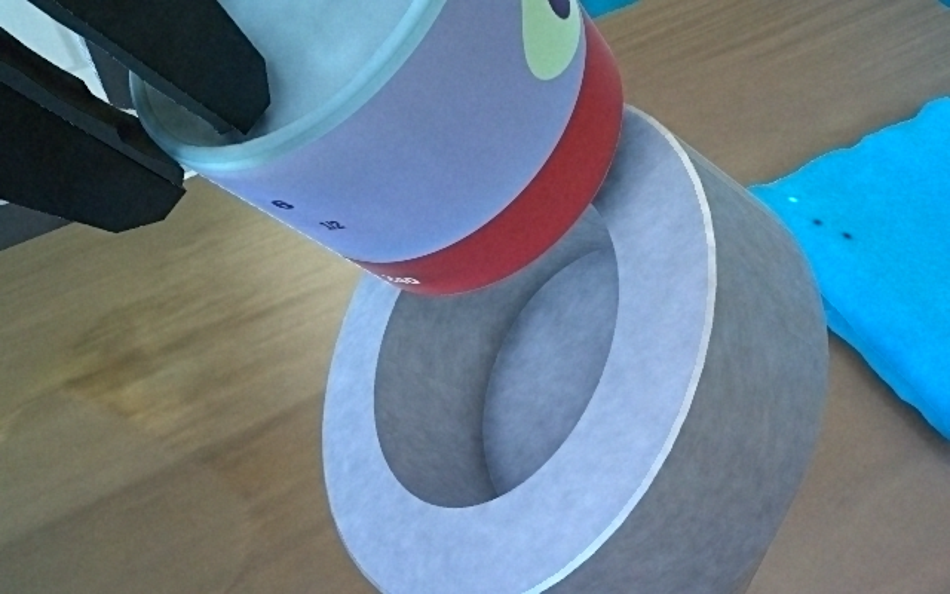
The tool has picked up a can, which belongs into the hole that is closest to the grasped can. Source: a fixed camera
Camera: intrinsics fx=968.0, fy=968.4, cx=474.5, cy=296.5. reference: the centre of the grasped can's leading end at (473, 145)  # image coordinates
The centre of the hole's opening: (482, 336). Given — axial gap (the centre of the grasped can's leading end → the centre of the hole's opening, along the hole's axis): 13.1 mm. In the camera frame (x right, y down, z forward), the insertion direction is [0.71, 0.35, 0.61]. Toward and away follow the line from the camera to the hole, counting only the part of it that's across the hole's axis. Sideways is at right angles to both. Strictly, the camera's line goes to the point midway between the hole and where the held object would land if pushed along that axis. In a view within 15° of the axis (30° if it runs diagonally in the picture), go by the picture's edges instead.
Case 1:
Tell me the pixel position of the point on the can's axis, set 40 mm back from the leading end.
(346, 26)

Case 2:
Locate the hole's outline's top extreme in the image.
(565, 185)

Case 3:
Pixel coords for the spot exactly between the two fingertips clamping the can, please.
(200, 141)

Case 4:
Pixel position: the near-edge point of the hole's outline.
(586, 408)

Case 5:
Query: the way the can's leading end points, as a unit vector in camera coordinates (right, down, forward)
[0.51, 0.36, 0.78]

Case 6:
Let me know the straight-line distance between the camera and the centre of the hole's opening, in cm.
18.6 cm

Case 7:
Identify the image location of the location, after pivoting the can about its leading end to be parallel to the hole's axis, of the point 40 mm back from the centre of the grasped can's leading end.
(304, 39)

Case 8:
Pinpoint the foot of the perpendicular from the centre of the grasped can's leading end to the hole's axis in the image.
(432, 313)

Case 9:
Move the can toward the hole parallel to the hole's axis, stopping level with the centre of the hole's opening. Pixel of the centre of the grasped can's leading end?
(519, 173)

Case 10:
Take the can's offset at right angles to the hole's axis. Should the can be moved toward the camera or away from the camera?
toward the camera

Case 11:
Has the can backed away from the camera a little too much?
Yes

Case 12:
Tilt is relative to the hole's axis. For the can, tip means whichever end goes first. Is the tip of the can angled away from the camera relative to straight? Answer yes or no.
yes

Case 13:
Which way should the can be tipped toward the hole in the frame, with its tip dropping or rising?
rising
